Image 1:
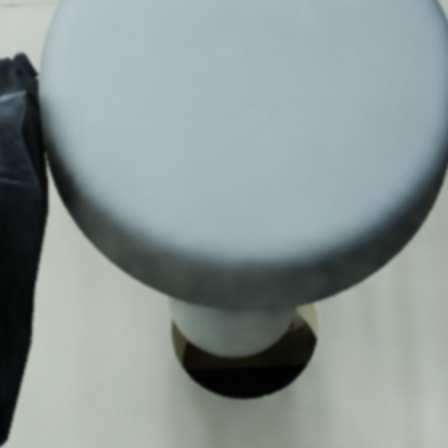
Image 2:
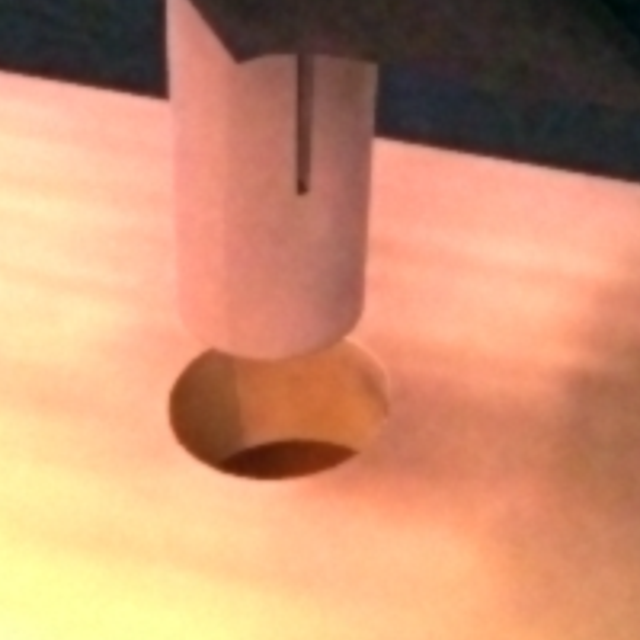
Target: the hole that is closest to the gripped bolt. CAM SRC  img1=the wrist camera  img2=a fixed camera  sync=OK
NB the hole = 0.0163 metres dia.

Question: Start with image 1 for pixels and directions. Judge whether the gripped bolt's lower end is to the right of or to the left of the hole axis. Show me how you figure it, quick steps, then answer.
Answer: Lower end at [232, 296], hole at [244, 327]
Gap along the axis ≈ 10.3 mm
Pushed straight in, it lands at [239, 330]
Its miss has a component of 5.6 px to the left
Scale that way ≈ 8.97 px/mm
Offset = 5.6 / 8.97 = 0.6 mm
So: left

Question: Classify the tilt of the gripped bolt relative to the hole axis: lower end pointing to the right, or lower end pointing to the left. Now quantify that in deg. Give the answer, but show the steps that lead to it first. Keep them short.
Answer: Lower end at [232, 296]
50 mm back along its center line: [248, 96]
If it were straight, that would be at [184, 69]
The difference has a component of 57.0 px to the right
At about 12.23 px/mm, that's 57.0 / 12.23 = 4.7 mm
Its tail end leans asin(4.7 / 50) = 5° that way, so its lower end points to the left
So: 5 degrees left

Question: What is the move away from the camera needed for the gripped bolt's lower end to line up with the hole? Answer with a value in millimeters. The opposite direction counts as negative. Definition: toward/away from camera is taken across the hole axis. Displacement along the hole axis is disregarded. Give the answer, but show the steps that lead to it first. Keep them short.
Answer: Image 1: lower end at [232, 296], hole at [244, 327]
Image 2: lower end at [269, 305], hole at [279, 402]
Let g be the gap along the axis, d the offset away from image 1's camera, and s the offset to the right in image 1
s ≈ -0.6 mm
In image 1 it looks 3.5 mm out along the axis: 0.36 g + 0.93 d = 3.5
In image 2 it looks 7.1 mm out along the axis: 0.73 g + 0.17 d + 0.66 s = 7.1
Solving: g = 10.3 mm, d = -0.2 mm
So: 0.2

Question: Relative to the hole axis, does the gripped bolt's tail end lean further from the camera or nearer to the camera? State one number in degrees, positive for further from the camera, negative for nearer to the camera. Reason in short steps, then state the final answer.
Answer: If it were straight, the gripped bolt would be seen about 22° from end-on
It's seen about 19° from end-on
Its tail end leans 22 - 19 = 3° nearer to the camera, so its lower end points further from the camera
So: -3
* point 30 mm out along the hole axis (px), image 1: [222, 217]
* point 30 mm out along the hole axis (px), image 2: [246, 96]
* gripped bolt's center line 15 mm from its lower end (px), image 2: [271, 140]
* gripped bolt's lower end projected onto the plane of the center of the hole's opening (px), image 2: [280, 408]

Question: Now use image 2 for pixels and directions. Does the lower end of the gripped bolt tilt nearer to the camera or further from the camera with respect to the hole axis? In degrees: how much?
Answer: 4 degrees nearer

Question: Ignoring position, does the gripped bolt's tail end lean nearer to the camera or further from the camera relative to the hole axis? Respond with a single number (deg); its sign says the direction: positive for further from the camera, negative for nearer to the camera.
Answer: 4
